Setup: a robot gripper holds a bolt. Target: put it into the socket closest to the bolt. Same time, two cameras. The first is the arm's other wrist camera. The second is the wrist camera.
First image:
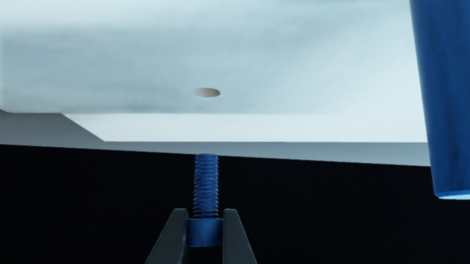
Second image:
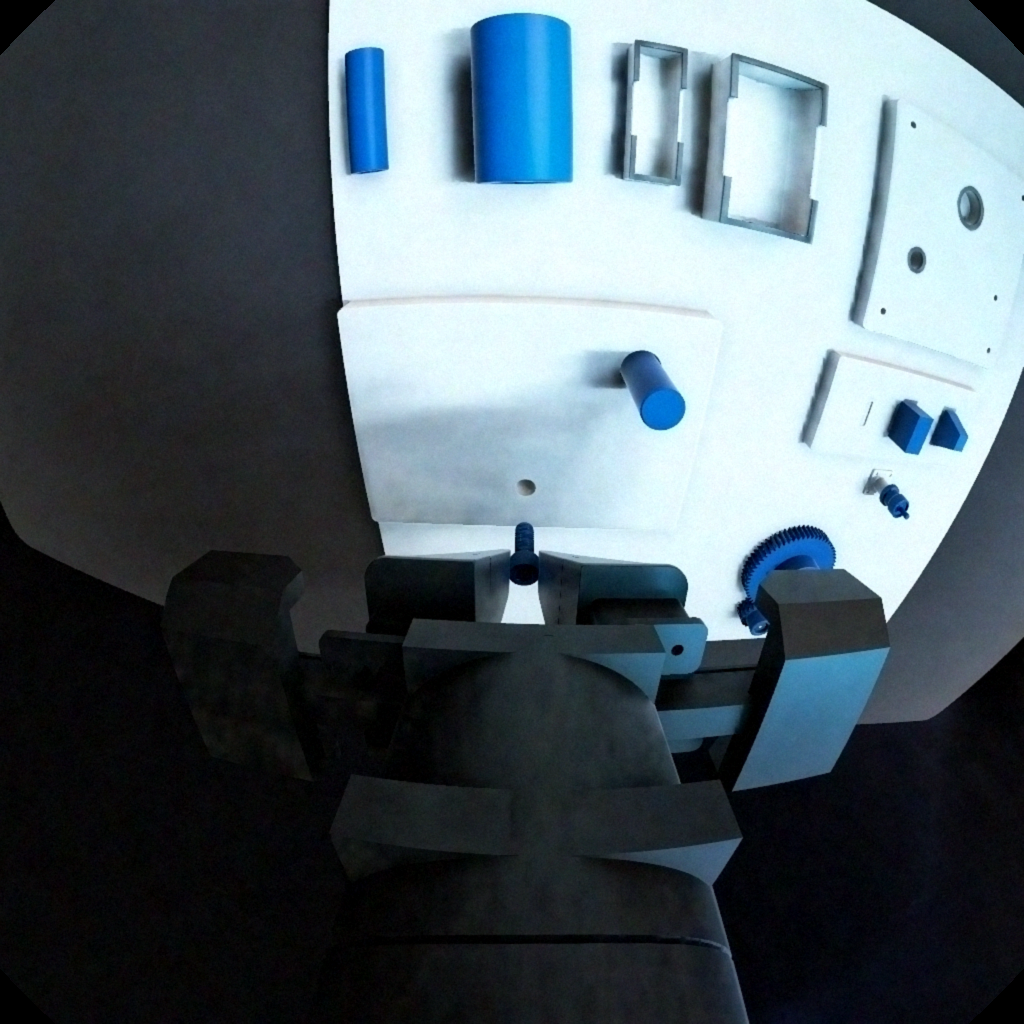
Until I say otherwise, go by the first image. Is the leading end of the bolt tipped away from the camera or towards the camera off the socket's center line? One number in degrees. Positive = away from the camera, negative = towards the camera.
0.9

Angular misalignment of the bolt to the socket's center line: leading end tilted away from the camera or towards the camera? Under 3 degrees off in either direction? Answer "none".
none

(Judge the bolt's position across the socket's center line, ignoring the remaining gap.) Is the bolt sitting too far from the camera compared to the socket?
Yes

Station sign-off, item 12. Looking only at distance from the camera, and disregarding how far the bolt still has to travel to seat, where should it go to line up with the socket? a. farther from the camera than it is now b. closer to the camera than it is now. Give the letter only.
b

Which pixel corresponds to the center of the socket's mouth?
(205, 93)

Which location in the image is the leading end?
(206, 156)

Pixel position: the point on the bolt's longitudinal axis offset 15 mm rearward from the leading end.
(205, 203)

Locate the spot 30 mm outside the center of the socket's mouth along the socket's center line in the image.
(203, 189)

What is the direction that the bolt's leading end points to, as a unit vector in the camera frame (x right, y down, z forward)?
[-0.01, -0.97, 0.25]

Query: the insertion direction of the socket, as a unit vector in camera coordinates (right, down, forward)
[0.00, -0.97, 0.24]

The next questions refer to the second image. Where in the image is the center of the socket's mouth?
(525, 488)

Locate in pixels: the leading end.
(524, 529)

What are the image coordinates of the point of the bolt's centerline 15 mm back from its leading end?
(524, 552)

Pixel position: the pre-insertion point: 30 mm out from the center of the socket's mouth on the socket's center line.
(524, 531)

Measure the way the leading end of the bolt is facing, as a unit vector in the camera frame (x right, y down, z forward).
[0.03, -0.61, 0.80]

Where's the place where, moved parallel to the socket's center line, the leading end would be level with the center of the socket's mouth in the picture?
(524, 503)

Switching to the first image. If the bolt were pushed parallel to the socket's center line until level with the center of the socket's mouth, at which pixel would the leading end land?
(207, 102)

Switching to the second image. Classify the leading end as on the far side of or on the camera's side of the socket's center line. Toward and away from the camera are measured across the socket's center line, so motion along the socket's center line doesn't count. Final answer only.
far side

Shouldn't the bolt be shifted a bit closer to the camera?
Yes

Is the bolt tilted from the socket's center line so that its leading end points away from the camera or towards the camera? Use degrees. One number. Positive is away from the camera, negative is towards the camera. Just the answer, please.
0.9
